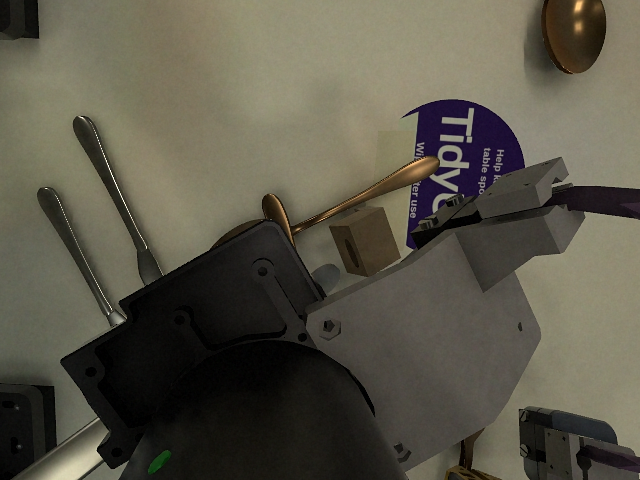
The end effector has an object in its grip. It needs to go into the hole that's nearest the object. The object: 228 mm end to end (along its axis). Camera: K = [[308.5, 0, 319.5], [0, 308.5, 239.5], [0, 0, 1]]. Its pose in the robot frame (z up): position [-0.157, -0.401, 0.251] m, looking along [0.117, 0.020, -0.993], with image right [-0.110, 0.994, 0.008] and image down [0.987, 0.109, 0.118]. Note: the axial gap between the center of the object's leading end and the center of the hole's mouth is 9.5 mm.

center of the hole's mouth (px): x=351, y=253
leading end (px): x=337, y=269
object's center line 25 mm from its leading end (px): x=307, y=291
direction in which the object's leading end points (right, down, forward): [0.75, -0.49, 0.45]
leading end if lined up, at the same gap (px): x=339, y=260
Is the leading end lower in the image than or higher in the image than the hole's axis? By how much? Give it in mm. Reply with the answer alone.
4.4 mm lower
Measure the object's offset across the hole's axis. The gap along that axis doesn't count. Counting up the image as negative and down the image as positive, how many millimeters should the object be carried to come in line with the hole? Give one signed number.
-4.4 mm
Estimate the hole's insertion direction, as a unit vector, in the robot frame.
[-0.46, 0.77, -0.44]
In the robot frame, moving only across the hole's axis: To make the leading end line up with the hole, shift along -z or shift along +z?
+z
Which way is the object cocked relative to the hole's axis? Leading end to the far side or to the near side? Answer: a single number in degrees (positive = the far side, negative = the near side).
3
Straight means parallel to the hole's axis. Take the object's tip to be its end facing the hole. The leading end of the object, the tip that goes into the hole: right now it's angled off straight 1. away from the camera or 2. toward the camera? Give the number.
1
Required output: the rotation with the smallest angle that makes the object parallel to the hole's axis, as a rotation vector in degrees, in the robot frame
[5, 0, -4]
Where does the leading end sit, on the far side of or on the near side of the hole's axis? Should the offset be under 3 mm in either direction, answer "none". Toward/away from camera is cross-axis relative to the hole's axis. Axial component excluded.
far side
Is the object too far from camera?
Yes
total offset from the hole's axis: 10.2 mm
